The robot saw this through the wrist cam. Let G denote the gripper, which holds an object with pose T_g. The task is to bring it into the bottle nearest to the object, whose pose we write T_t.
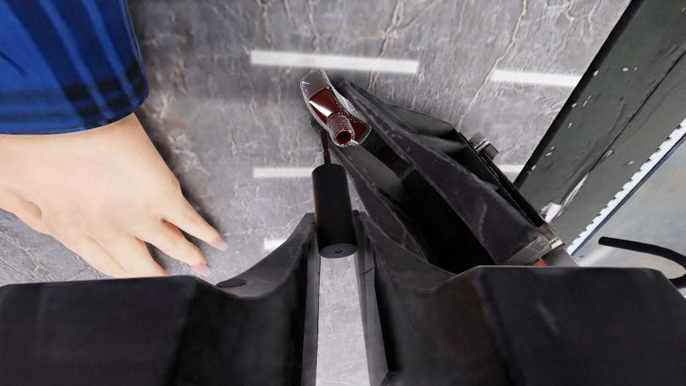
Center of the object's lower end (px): [323, 130]
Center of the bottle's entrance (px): [343, 137]
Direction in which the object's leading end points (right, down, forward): [-0.12, -0.85, 0.52]
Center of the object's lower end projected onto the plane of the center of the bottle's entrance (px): [322, 129]

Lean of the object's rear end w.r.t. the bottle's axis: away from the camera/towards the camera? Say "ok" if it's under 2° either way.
Away

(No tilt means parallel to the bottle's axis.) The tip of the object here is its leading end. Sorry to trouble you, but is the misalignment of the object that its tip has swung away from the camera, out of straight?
No

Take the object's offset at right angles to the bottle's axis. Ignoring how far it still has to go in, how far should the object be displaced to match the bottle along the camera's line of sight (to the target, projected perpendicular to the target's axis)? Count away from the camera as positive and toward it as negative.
+8.5 mm
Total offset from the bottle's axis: 11.8 mm
